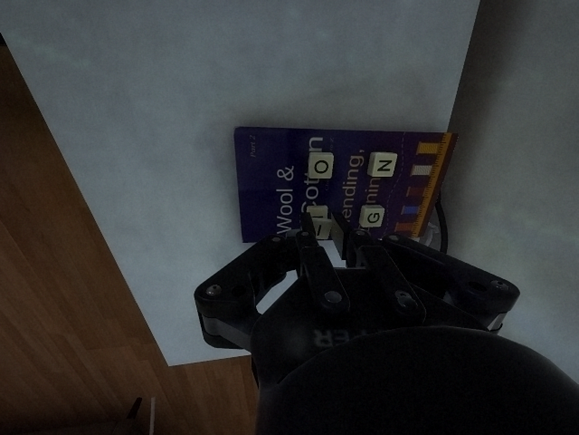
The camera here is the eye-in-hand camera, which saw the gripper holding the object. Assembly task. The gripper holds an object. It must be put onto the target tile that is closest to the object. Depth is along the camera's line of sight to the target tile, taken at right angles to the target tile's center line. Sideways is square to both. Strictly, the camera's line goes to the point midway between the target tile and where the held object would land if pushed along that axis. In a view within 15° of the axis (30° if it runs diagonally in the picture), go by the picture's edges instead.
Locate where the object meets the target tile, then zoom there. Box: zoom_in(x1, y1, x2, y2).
zoom_in(250, 180, 350, 280)
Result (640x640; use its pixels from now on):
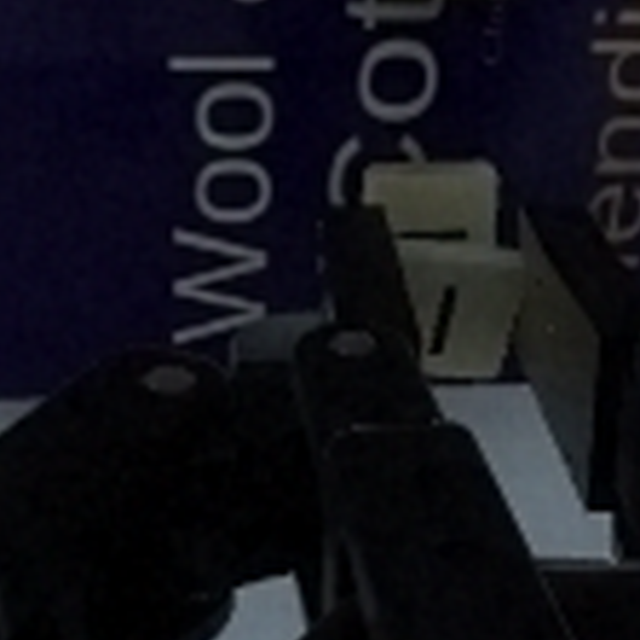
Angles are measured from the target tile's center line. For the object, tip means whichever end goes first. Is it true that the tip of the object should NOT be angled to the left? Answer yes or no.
no
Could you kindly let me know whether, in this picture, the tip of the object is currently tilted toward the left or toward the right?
The tip is tilted toward the right.
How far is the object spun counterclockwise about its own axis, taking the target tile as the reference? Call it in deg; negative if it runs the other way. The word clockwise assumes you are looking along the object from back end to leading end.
-6.5
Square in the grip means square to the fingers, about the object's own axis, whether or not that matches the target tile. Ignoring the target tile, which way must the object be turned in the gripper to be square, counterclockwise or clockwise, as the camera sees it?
It must be turned counterclockwise in the gripper.
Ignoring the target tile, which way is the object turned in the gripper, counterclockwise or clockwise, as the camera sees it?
It's turned clockwise in the gripper.
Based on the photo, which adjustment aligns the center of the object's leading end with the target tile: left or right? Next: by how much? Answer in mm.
Right, 3 mm
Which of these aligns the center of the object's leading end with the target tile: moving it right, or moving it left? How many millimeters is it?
Right, 3 mm
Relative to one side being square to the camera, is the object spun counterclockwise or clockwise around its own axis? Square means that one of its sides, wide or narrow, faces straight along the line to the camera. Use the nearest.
Clockwise
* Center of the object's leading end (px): (438, 301)
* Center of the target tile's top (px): (431, 235)
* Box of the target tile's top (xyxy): [363, 169, 502, 298]
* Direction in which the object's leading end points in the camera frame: [-0.02, -0.55, 0.83]
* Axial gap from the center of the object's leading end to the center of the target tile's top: 16 mm
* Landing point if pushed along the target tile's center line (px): (411, 248)
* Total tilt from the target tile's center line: 10.1°
